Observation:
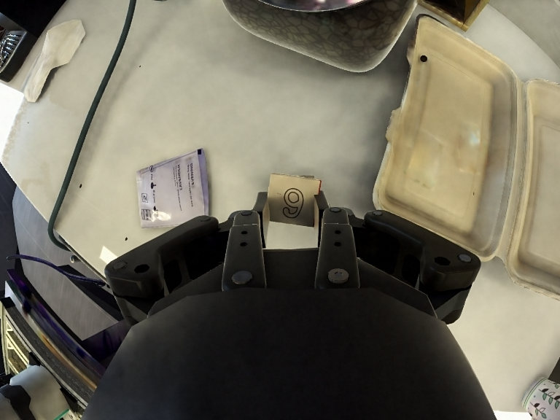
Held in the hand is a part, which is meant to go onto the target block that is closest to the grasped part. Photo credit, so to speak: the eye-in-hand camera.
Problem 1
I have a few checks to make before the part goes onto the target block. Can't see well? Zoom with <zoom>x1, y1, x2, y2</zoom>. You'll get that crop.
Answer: <zoom>240, 140, 340, 240</zoom>
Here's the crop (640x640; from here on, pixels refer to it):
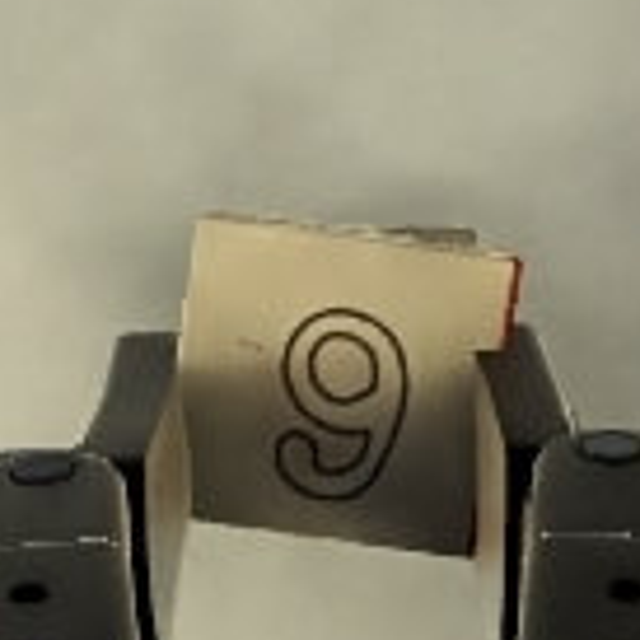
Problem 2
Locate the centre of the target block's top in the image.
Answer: x=339, y=348
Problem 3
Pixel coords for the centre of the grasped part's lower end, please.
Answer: x=338, y=356
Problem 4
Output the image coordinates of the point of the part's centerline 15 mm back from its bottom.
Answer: x=340, y=370
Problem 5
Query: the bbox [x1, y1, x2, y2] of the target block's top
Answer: [199, 218, 478, 482]
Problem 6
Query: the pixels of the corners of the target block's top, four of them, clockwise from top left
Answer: x=210, y=218, x=478, y=227, x=469, y=482, x=199, y=471
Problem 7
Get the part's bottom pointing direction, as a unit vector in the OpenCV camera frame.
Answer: [0.04, -0.15, 0.99]
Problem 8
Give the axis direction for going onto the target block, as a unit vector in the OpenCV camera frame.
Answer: [0.07, 0.04, 1.00]
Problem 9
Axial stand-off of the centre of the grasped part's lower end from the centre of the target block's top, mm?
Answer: Hard to tell from nearly end-on: roughly 0 to 16 mm. A look from the side would help.
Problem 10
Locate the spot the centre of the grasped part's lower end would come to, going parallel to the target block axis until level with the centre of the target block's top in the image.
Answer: x=340, y=364
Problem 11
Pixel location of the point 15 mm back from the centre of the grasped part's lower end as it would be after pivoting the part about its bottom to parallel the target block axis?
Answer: x=335, y=342
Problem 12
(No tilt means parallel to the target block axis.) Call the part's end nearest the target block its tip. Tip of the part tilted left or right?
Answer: Left
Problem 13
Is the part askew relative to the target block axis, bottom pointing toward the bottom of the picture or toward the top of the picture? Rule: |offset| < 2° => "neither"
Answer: up
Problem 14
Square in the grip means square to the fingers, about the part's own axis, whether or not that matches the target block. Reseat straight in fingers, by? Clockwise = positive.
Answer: -10°
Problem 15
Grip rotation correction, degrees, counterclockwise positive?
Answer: +10°
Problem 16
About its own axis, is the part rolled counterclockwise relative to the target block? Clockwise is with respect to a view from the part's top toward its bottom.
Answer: no
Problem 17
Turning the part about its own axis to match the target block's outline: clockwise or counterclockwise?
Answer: counterclockwise
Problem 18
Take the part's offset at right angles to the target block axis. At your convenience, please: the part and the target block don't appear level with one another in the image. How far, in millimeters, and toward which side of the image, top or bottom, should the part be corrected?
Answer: Toward the top, 2 mm
